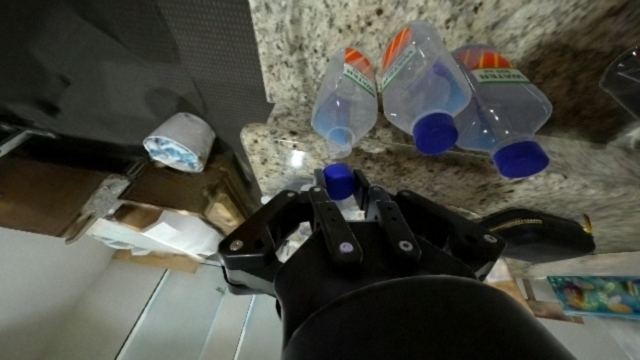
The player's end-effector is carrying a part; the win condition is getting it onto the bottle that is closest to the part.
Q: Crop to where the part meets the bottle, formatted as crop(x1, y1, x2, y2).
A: crop(280, 130, 380, 230)
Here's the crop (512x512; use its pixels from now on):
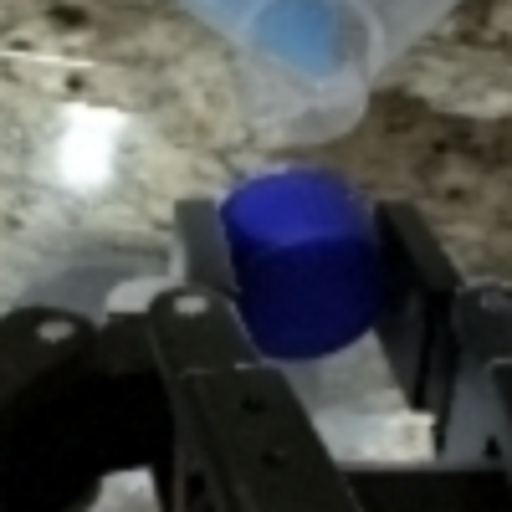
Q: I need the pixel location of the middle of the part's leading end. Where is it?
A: (289, 239)
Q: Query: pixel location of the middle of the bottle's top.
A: (300, 100)
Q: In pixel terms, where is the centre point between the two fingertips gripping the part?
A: (287, 248)
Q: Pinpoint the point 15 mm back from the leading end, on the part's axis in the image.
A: (300, 292)
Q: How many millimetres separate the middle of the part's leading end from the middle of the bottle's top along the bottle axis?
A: 26 mm
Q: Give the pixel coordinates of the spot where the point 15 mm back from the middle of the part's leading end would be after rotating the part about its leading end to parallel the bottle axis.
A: (281, 308)
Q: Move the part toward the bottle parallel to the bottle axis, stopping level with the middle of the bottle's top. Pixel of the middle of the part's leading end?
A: (301, 133)
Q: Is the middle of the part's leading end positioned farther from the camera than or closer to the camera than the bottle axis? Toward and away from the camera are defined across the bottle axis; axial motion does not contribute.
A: Farther
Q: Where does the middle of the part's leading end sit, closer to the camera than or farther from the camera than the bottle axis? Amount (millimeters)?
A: Farther, 9 mm
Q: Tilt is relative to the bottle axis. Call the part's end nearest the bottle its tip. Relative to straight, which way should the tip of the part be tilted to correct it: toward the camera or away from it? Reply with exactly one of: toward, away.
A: toward
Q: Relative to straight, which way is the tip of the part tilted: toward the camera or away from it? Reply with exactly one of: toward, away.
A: away
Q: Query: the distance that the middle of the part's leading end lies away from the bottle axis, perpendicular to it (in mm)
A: 9 mm
